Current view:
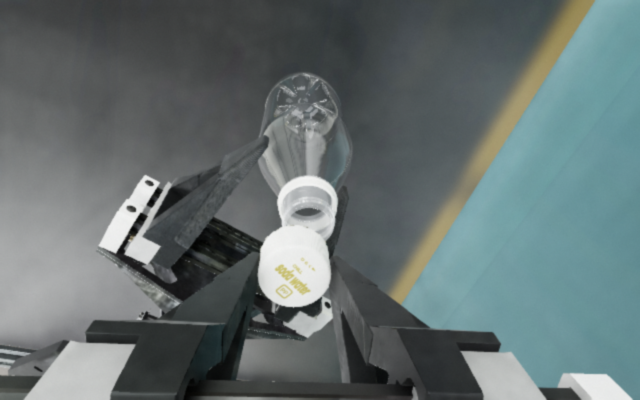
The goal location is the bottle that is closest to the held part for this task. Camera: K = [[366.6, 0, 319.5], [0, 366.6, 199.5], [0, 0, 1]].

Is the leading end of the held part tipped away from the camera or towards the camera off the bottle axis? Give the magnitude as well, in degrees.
9 degrees away

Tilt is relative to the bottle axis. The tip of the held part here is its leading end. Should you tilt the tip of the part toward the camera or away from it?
toward

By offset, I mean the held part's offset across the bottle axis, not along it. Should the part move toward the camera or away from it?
toward

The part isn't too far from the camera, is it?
Yes, it is.
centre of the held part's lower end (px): (294, 255)
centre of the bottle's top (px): (308, 226)
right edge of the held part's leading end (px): (328, 253)
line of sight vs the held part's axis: 31 degrees
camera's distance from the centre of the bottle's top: 17.8 cm
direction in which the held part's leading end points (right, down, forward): [-0.07, -0.38, 0.92]
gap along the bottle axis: 17 mm
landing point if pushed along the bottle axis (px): (294, 232)
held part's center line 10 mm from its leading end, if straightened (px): (294, 270)
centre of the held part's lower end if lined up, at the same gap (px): (309, 249)
